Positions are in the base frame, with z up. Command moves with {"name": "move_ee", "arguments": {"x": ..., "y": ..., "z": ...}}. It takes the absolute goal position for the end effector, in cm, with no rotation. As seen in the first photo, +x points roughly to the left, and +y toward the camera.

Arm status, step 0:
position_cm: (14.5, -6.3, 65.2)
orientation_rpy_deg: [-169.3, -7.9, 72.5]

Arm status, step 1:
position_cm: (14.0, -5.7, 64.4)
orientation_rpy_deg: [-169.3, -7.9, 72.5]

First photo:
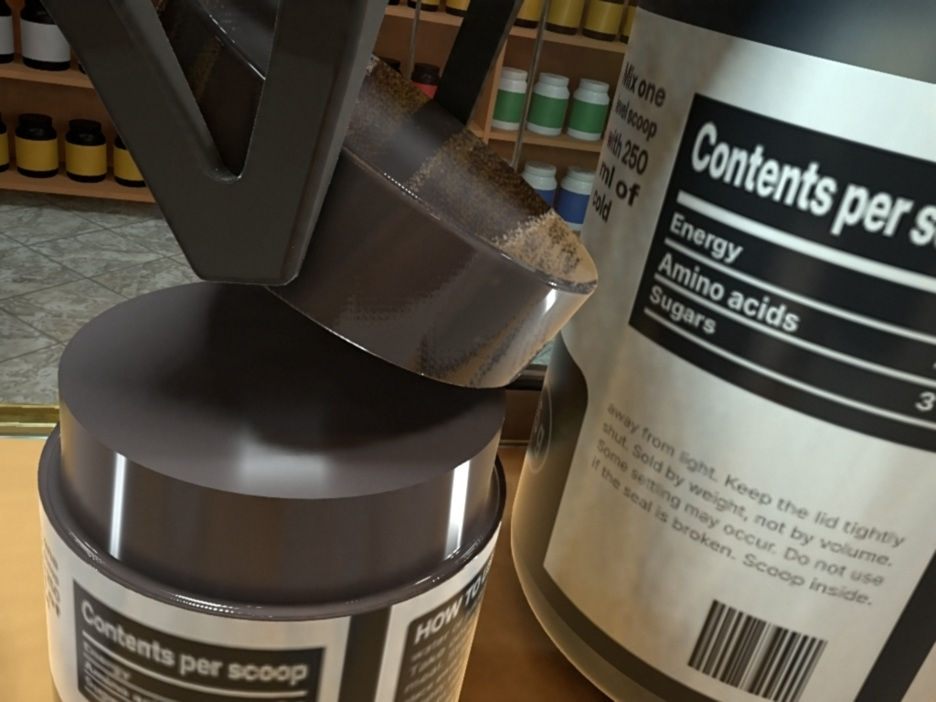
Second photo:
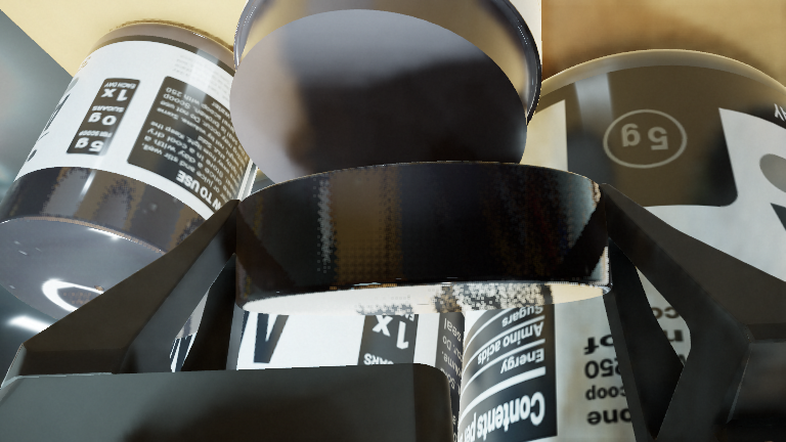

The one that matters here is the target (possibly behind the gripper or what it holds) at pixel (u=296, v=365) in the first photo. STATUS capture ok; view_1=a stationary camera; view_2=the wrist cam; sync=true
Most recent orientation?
[-169.3, -7.9, 72.5]
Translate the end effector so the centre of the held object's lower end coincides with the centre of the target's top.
{"name": "move_ee", "arguments": {"x": 14.5, "y": -4.4, "z": 61.9}}
